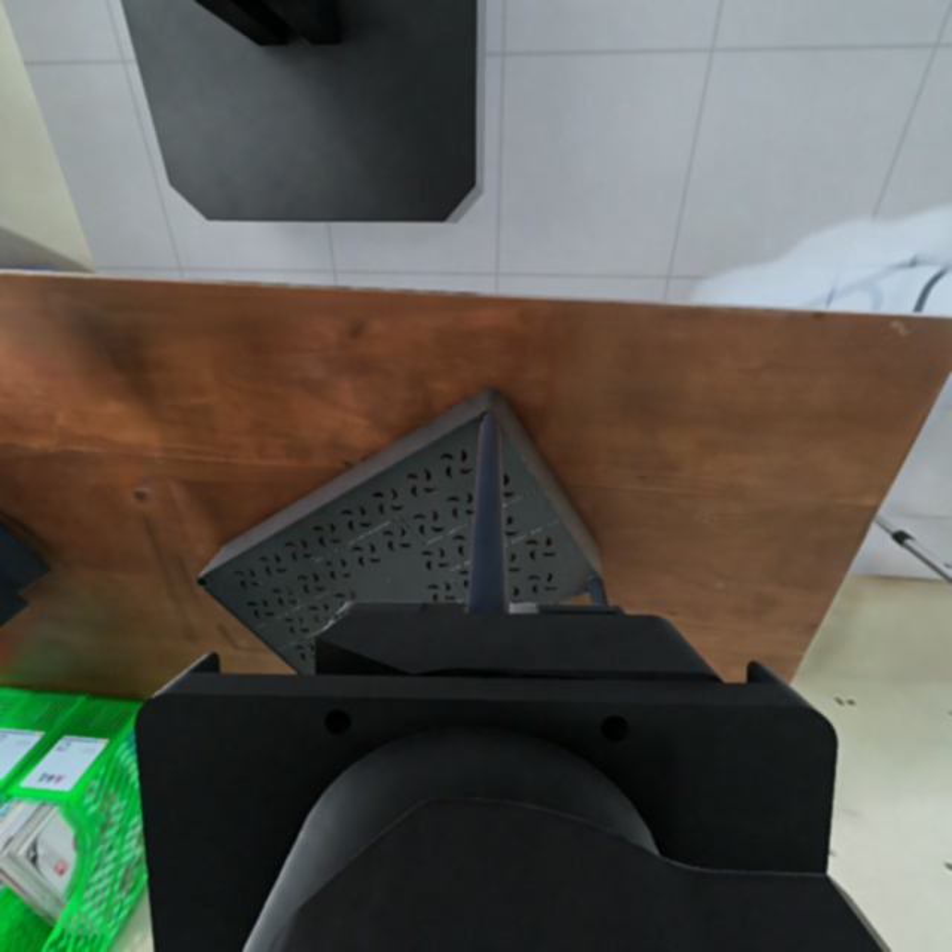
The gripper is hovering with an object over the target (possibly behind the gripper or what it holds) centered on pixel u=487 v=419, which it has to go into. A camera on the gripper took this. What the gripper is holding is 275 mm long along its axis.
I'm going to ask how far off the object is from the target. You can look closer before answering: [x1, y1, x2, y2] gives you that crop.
[420, 350, 570, 500]
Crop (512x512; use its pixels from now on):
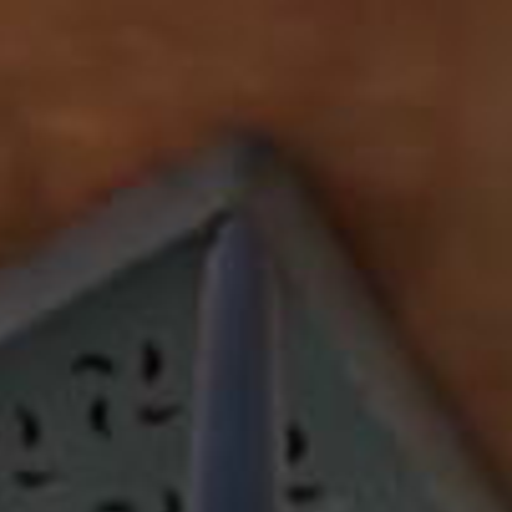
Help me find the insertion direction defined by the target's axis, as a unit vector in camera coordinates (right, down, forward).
[0.09, -0.47, 0.88]
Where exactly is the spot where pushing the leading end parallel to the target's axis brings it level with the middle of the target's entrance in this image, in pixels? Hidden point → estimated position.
[243, 231]
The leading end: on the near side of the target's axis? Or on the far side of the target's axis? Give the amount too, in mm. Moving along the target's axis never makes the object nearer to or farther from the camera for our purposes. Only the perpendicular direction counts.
Near side, 2.1 mm
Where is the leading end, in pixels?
[242, 238]
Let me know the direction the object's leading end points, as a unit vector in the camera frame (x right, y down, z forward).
[0.03, -0.43, 0.90]
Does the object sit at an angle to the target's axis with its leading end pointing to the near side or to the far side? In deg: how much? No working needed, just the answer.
Far side, 3°
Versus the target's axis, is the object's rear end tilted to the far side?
No
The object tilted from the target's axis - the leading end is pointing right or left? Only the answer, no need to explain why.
Left
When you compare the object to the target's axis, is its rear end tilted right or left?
Right
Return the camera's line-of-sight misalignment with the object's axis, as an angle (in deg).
18°
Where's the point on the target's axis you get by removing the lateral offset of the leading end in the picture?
[229, 244]
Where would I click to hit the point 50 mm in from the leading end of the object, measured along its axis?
[240, 311]
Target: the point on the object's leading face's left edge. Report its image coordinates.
[216, 234]
